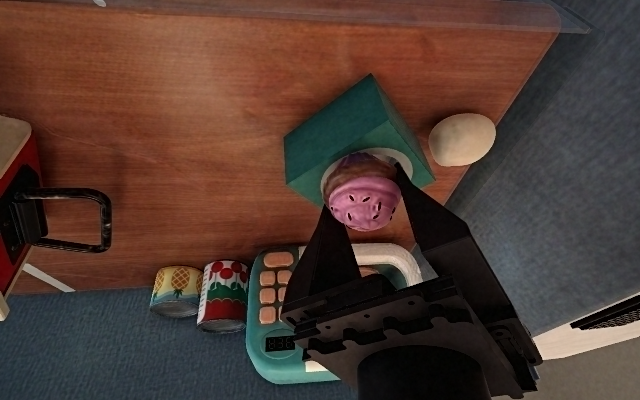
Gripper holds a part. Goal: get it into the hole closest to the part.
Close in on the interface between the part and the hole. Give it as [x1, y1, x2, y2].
[260, 20, 490, 250]
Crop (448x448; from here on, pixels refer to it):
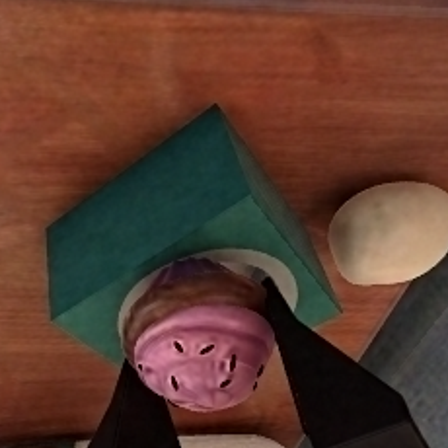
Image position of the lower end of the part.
(189, 283)
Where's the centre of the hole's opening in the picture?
(207, 315)
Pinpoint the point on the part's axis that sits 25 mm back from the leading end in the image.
(200, 336)
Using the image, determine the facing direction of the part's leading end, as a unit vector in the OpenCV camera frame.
[-0.07, -0.78, 0.63]
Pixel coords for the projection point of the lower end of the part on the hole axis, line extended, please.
(208, 320)
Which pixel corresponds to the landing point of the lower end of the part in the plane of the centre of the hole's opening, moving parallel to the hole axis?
(188, 278)
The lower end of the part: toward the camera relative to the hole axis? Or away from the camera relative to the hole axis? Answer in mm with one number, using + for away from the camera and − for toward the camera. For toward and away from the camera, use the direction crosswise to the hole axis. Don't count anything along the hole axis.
-23.3
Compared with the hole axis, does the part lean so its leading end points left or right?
right
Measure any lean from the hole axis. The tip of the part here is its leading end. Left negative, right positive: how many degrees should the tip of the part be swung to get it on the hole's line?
-1.8°
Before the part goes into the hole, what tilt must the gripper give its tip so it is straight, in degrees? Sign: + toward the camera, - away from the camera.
+2.2°
